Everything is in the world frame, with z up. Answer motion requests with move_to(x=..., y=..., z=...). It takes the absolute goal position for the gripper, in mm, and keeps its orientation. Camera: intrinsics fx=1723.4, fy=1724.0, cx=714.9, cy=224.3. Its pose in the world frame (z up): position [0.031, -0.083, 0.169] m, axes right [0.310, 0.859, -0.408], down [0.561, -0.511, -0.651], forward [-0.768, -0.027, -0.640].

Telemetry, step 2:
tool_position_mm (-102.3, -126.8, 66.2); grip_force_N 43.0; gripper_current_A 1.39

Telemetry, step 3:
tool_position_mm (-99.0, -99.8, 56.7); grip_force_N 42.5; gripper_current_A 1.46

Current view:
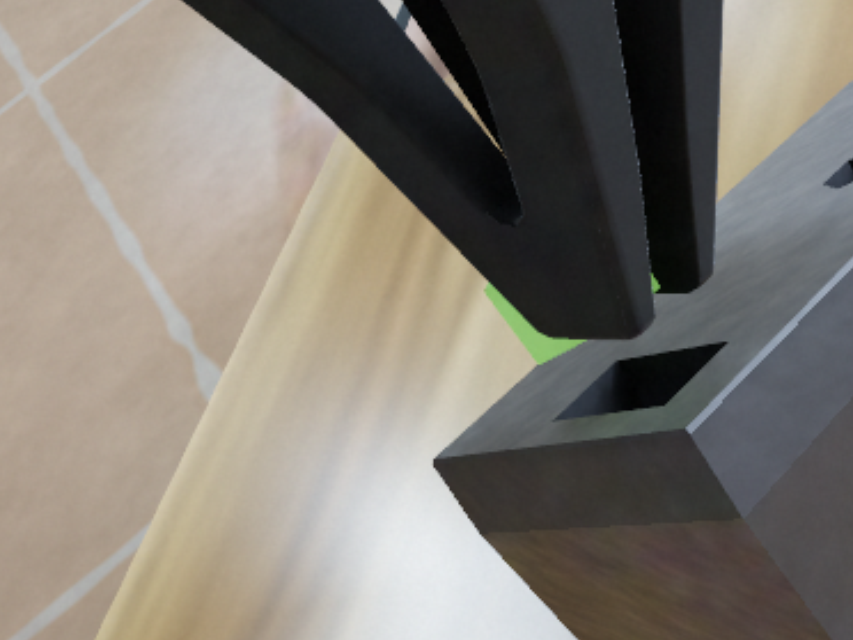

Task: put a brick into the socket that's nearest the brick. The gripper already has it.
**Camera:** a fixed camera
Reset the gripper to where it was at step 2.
move_to(x=-102.3, y=-126.8, z=66.2)
